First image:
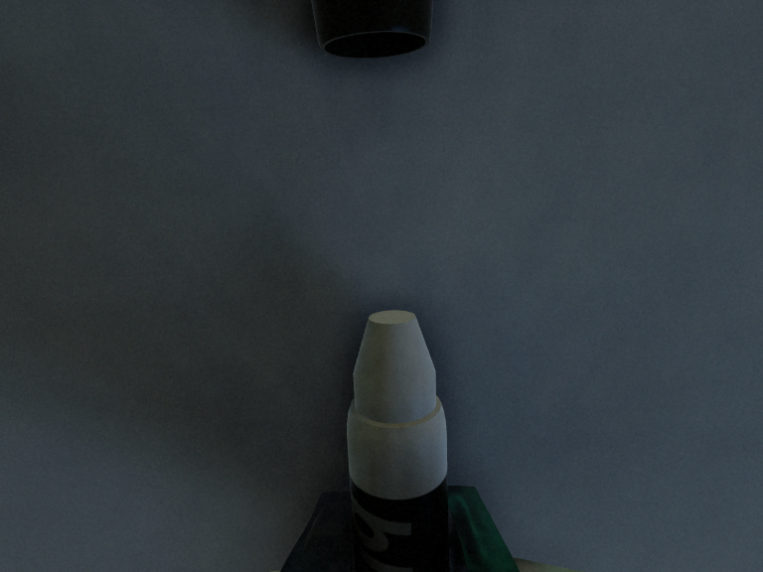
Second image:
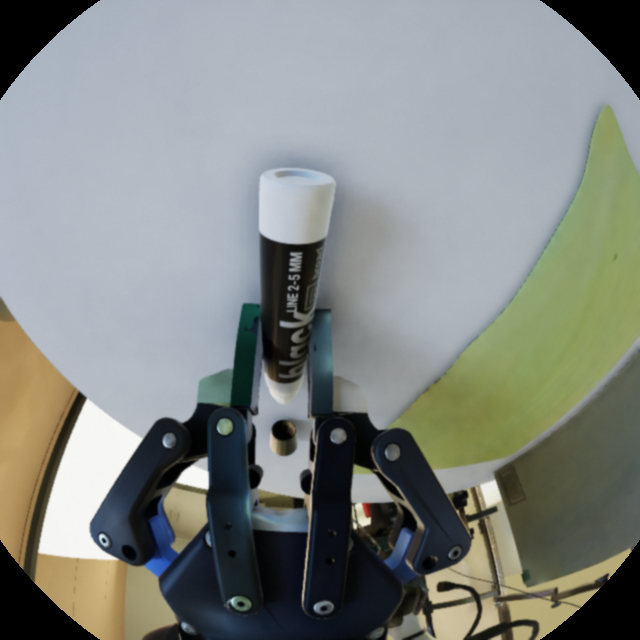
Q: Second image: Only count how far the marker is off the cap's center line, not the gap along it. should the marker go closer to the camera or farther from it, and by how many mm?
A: farther from the camera, 2.2 mm
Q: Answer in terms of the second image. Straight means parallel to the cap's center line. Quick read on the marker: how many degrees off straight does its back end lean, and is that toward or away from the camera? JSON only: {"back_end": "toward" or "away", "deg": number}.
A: {"back_end": "toward", "deg": 5}
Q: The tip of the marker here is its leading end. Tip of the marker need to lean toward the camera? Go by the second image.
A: Yes
